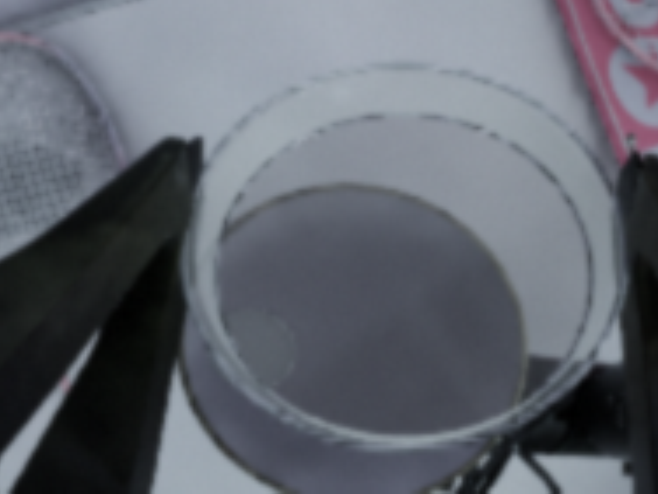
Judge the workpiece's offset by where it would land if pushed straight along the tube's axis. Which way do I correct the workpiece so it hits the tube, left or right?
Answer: left

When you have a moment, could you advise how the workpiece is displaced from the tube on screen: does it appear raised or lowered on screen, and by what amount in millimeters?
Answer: Raised, 13.5 mm

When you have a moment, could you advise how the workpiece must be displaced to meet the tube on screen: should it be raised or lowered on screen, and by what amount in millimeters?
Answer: Lowered, 13.5 mm

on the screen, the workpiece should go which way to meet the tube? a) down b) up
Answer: a

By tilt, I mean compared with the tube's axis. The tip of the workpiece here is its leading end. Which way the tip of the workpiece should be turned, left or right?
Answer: It should be turned to the left.

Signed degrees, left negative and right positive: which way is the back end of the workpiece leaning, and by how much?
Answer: -14°

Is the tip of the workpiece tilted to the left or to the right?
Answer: The tip is tilted to the right.

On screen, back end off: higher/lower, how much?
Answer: Higher, 12°

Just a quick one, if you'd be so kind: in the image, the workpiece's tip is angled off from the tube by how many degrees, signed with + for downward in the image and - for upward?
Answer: +12°
